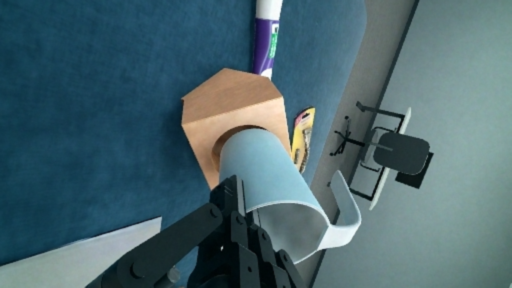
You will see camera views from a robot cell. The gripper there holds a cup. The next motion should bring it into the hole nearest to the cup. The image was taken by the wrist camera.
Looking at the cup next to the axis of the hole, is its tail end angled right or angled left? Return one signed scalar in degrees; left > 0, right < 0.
2.1
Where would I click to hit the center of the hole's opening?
[245, 154]
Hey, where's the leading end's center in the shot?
[251, 154]
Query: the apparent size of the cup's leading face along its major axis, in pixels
62
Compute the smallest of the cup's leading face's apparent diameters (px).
49
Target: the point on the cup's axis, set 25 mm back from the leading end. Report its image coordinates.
[255, 170]
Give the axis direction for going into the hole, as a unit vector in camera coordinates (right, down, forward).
[-0.20, -0.54, 0.81]
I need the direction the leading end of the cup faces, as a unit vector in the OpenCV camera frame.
[-0.17, -0.56, 0.81]
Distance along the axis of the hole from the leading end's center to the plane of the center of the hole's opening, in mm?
1.7 mm
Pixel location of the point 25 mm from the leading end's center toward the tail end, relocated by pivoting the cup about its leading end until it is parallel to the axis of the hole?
[256, 169]
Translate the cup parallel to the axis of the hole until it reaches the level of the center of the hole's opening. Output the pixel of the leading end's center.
[251, 153]
